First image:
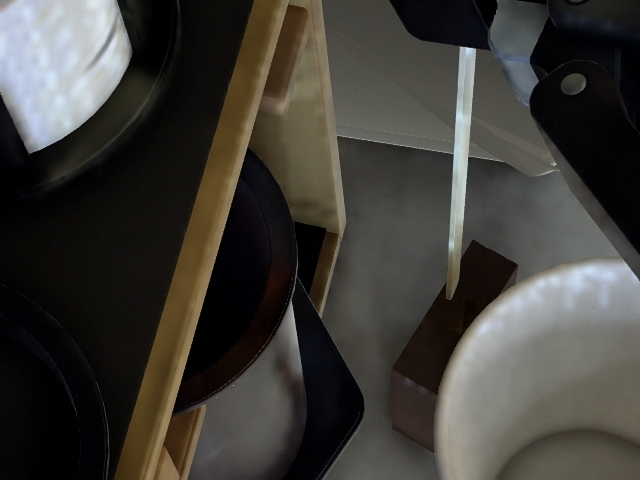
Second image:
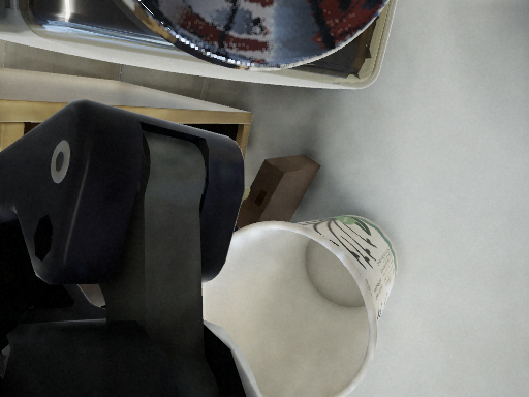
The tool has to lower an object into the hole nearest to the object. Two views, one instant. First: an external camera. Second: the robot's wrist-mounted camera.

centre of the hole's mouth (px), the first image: (463, 315)
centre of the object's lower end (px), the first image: (452, 290)
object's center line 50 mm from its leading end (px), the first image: (456, 221)
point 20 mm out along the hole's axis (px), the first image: (465, 290)
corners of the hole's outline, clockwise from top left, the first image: (465, 296), (479, 304), (461, 333), (447, 325)
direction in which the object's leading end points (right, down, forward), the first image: [0.04, 0.35, 0.93]
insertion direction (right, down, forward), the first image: [0.04, 0.35, 0.93]
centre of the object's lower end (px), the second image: (248, 192)
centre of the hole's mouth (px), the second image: (260, 198)
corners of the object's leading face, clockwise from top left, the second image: (249, 186), (251, 187), (247, 198), (245, 197)
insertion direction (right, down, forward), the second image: [0.43, -0.12, 0.89]
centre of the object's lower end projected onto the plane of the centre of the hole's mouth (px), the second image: (255, 190)
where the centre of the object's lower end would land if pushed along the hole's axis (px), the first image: (451, 301)
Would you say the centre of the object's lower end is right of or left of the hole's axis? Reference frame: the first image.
left
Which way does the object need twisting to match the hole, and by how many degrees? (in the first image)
Clockwise, 10°
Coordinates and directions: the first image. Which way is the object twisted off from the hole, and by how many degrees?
Counterclockwise, 10°
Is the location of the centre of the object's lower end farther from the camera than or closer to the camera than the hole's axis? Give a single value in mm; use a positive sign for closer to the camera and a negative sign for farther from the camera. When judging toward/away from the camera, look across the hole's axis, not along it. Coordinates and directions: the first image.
-3.7
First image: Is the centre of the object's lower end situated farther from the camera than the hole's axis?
yes
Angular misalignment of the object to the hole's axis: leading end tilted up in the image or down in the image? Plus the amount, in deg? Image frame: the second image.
Can't tell exactly from this view: probably between 11° up and 19° down. I'd look again from closer, or from another side.
